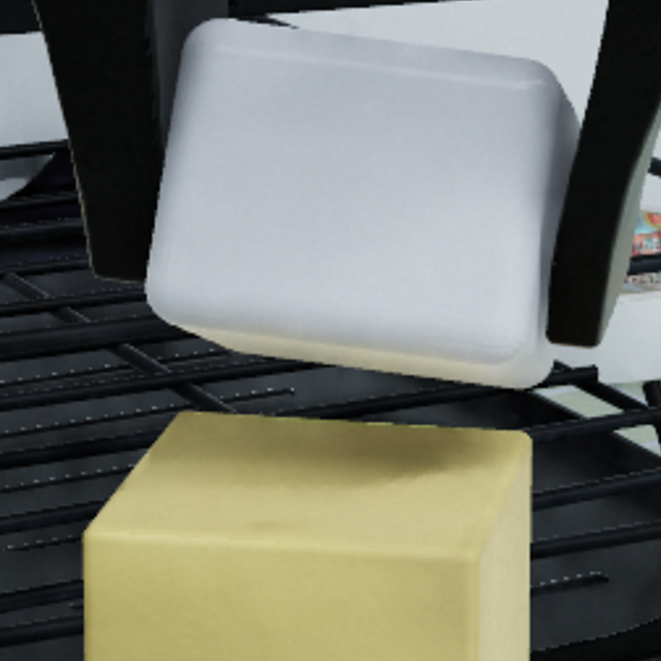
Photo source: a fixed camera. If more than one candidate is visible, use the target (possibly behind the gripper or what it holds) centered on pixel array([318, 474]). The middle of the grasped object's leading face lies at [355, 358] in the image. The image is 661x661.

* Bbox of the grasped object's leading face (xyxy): [140, 318, 549, 394]
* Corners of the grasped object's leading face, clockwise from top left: [140, 318], [513, 367], [549, 394], [216, 350]
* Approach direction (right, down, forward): [-0.02, 0.97, 0.24]
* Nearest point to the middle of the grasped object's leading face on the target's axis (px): [317, 375]
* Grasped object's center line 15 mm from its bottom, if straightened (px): [355, 196]
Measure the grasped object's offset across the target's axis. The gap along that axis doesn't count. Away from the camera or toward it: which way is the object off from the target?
away
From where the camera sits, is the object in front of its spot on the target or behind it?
behind
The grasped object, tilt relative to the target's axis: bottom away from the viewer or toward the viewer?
Toward
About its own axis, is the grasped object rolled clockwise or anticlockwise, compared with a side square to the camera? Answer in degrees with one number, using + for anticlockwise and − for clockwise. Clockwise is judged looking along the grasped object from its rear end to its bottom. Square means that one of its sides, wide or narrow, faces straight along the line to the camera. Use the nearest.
-9
